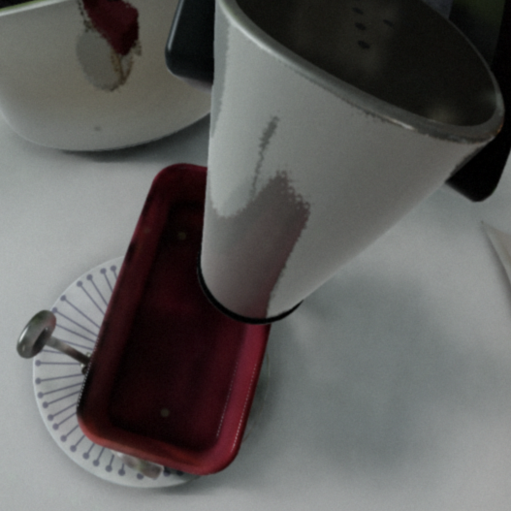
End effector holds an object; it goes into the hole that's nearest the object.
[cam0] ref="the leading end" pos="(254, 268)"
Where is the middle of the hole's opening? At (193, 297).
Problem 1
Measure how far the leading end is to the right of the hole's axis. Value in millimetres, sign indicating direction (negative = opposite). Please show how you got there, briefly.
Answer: Leading end at (254, 268), hole at (193, 297)
Gap along the axis ≈ 6.9 mm
Pushed straight in, it lands at (250, 276)
Its miss has a component of 51.3 px right
Scale that way ≈ 3.25 px/mm
Offset = 51.3 / 3.25 = 15.8 mm
=> 15.8
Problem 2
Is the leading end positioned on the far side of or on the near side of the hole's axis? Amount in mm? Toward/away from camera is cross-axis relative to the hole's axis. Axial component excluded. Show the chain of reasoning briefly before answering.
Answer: Leading end at (254, 268), hole at (193, 297)
Gap along the axis ≈ 6.9 mm
Pushed straight in, it lands at (250, 276)
Its miss has a component of 32.9 px to the far side
Scale that way ≈ 3.03 px/mm
Offset = 32.9 / 3.03 = 10.9 mm
=> far side, 10.9 mm
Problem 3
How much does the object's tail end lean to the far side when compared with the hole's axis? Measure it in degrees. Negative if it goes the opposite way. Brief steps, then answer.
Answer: Leading end at (254, 268)
50 mm back along its center line: (302, 175)
If it were straight, that would be at (295, 155)
The difference has a component of 16.2 px to the near side
At about 4.23 px/mm, that's 16.2 / 4.23 = 3.8 mm
Its tail end leans asin(3.8 / 50) = 4° that way, so its leading end points to the far side
=> -4
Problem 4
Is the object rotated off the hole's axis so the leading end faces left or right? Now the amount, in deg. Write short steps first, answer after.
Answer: Leading end at (254, 268)
50 mm back along its center line: (302, 175)
If it were straight, that would be at (295, 155)
The difference has a component of 9.0 px right
At about 5.85 px/mm, that's 9.0 / 5.85 = 1.5 mm
Its tail end leans asin(1.5 / 50) = 2° that way, so its leading end points left
=> left, 2 degrees
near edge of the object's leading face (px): (243, 323)
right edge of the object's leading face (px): (308, 282)
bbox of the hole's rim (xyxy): [76, 163, 289, 474]
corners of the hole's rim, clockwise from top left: (166, 163), (289, 191), (224, 474), (76, 429)
